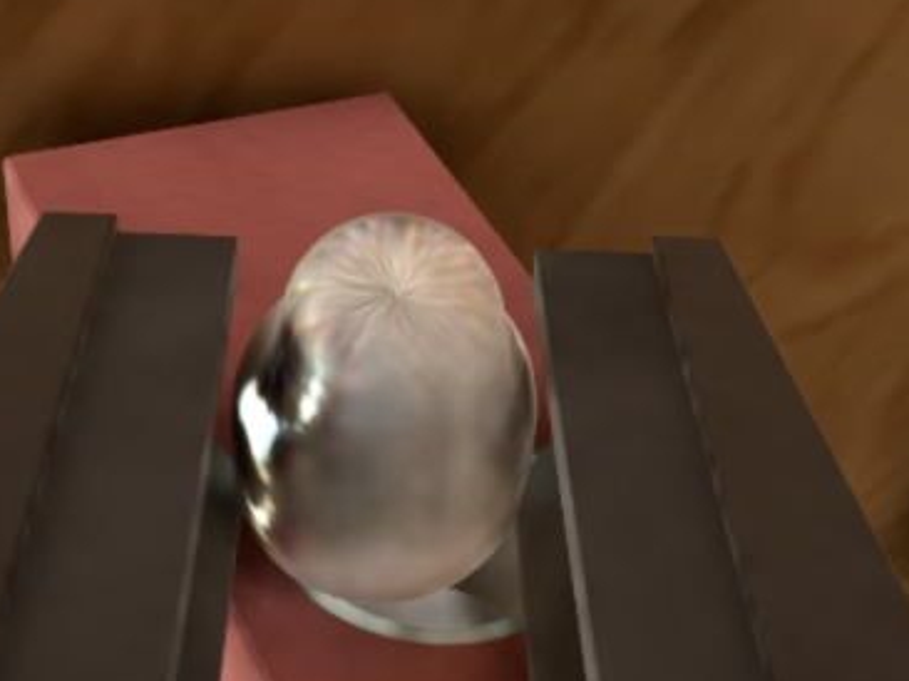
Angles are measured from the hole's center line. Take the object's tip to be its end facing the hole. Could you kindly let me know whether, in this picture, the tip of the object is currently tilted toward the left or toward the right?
The tip is tilted toward the left.
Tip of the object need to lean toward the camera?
Yes
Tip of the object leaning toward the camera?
No
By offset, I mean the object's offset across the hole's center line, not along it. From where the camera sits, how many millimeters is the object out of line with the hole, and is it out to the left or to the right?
4 mm, to the left
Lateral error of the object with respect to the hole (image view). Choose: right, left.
Left
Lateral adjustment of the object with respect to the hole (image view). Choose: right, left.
Right
